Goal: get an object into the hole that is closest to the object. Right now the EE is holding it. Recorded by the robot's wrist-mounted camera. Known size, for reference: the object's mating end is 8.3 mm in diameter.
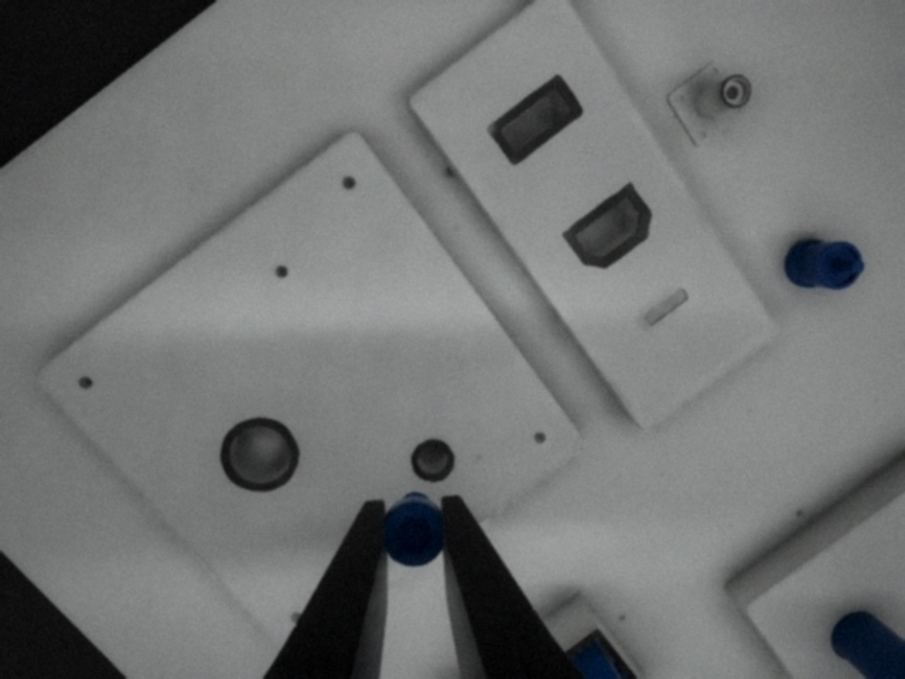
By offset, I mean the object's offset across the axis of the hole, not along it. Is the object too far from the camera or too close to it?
Too far from the camera, by 1 mm.
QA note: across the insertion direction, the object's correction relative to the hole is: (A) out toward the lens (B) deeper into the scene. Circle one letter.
A
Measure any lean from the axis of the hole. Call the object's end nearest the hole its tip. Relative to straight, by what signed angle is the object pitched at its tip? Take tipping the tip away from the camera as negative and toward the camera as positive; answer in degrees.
-14°
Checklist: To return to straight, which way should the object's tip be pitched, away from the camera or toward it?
The tip should be pitched 14° toward the camera.
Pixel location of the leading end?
(415, 508)
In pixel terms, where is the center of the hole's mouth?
(432, 460)
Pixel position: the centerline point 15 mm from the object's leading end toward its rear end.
(414, 520)
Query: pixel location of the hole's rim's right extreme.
(448, 459)
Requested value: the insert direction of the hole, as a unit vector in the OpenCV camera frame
[-0.08, -0.15, 0.98]
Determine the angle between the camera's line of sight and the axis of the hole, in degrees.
20
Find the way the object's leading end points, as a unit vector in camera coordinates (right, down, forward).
[-0.06, 0.09, 0.99]
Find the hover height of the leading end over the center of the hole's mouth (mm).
28
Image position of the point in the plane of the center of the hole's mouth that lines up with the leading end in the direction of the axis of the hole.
(412, 467)
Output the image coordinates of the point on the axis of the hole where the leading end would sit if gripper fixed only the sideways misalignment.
(438, 500)
